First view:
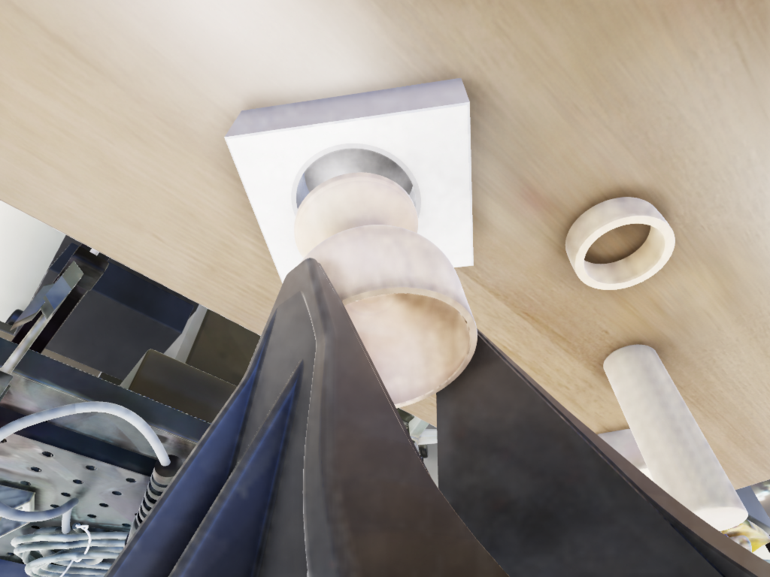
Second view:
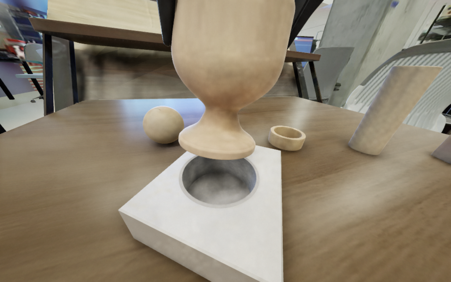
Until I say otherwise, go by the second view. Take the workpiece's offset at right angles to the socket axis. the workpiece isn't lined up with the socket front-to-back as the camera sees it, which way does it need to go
forward, toward the camera
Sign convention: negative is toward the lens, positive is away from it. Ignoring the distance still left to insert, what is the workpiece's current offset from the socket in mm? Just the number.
2.5
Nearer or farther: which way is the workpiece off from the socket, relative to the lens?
Farther
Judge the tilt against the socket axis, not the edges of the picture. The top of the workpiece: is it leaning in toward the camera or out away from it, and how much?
Out away from the camera, 9 degrees
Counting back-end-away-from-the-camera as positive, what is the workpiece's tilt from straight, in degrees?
9 degrees
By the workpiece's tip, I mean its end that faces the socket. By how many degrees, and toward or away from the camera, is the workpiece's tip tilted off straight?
9 degrees, toward the camera.
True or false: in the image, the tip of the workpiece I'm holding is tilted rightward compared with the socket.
False
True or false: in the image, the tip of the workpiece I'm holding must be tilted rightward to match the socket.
True
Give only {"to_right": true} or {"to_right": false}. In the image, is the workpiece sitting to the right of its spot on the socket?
{"to_right": false}
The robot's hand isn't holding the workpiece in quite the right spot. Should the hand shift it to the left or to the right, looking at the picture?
It should shift it to the right.
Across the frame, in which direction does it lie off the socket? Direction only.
left
